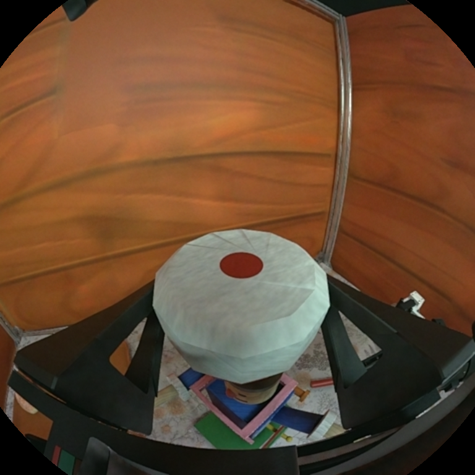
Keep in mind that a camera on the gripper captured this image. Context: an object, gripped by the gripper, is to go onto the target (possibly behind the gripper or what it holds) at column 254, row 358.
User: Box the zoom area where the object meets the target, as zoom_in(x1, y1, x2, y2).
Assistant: zoom_in(140, 200, 340, 400)
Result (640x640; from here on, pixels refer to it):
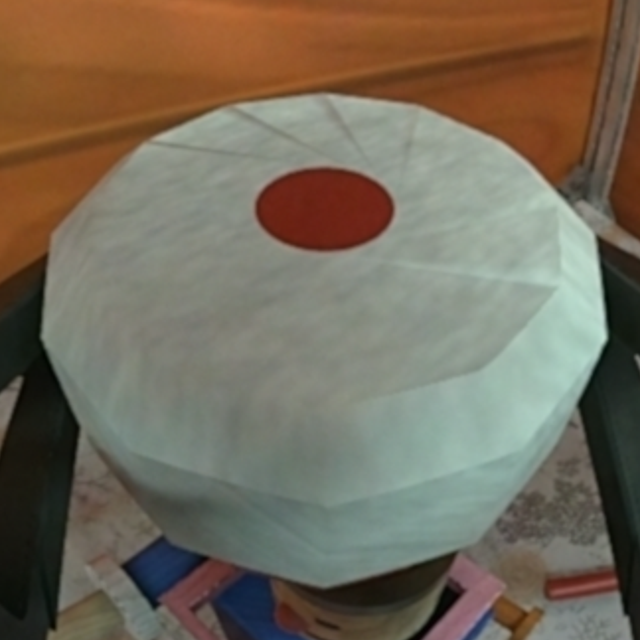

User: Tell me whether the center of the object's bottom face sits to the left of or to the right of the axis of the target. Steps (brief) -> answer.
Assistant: Leading end at (321, 451), target at (365, 506)
Gap along the axis ≈ 24.4 mm
Pushed straight on, it lands at (321, 508)
Its miss has a component of 43.9 px left
Scale that way ≈ 4.58 px/mm
Offset = 43.9 / 4.58 = 9.6 mm
So: left

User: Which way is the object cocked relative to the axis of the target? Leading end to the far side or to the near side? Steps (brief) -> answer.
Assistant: Leading end at (321, 451)
50 mm back along its center line: (324, 263)
If it were straight, that would be at (322, 256)
The difference has a component of 6.8 px to the near side
At about 4.7 px/mm, that's 6.8 / 4.7 = 1.4 mm
Its back end leans asin(1.4 / 50) = 2° that way, so its leading end points to the far side
So: far side

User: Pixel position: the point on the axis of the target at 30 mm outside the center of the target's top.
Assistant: (373, 433)

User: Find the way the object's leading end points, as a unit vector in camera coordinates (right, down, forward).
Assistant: [0.00, 0.87, 0.49]
